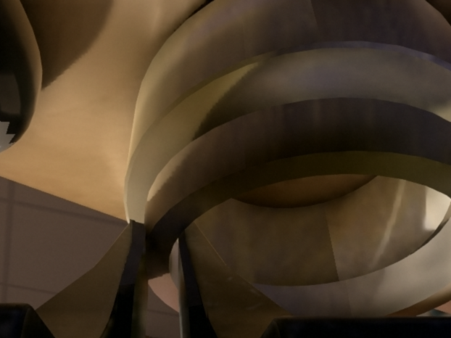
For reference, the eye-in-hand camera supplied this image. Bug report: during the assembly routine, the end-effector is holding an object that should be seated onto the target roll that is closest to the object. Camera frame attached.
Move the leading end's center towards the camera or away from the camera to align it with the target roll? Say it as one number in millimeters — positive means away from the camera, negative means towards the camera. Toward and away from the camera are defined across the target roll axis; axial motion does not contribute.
5.5

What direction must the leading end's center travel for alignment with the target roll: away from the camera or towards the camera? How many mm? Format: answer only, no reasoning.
away, 5.5 mm

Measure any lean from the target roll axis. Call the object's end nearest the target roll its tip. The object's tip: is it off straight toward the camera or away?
Toward, by 7.0°.

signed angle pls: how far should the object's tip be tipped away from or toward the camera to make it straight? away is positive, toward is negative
+7.0°

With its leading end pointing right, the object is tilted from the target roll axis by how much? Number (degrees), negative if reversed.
1.0

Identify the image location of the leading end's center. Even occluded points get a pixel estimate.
(307, 220)

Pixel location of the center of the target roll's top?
(309, 212)

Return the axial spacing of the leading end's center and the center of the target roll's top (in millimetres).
7.9 mm

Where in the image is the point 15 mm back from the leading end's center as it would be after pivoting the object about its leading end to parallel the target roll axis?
(315, 264)

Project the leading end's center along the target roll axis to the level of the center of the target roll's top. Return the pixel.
(304, 200)

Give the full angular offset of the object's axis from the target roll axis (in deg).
7.1 degrees
